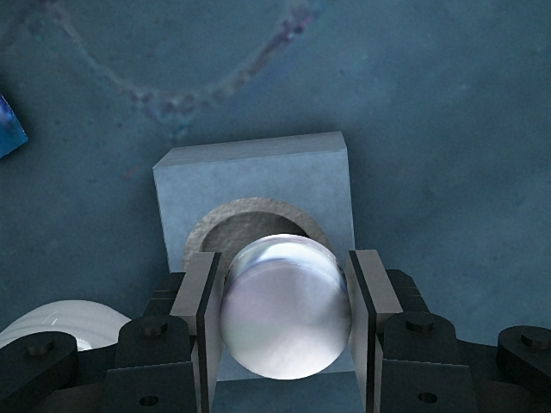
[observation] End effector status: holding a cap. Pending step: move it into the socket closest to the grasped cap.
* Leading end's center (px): (285, 287)
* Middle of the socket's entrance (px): (258, 269)
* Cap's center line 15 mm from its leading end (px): (285, 315)
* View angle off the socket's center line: 22°
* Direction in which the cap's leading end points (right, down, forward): [0.02, -0.31, 0.95]
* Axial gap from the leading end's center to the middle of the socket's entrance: 22.2 mm
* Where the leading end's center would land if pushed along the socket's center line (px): (287, 256)
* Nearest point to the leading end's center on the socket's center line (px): (252, 301)
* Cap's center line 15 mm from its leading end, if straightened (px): (283, 313)
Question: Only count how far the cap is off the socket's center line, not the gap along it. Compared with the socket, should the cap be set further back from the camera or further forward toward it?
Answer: Further back
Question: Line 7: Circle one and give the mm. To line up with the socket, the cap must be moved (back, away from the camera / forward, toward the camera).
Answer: Back, away from the camera, 5.0 mm
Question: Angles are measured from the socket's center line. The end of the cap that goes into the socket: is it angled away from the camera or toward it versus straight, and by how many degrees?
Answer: Toward the camera, 2°
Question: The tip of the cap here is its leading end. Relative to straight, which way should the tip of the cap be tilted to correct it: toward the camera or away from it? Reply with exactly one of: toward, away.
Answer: away
